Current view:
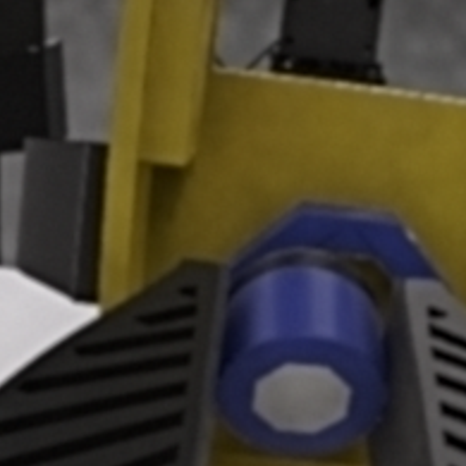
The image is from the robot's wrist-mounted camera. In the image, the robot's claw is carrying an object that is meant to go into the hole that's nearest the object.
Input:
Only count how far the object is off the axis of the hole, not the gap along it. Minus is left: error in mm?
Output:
-4.8 mm

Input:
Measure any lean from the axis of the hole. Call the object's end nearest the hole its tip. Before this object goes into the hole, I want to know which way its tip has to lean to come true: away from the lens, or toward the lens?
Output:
Away from the lens

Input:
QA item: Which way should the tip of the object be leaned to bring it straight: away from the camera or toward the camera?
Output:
The tip should be leaned 20° away from the camera.

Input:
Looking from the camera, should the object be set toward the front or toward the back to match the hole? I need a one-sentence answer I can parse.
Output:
It should be set toward the back.

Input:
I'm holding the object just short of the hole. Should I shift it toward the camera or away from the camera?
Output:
I should shift it away from the camera.

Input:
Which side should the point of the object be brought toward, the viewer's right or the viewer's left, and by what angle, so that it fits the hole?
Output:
The viewer's left, 2°
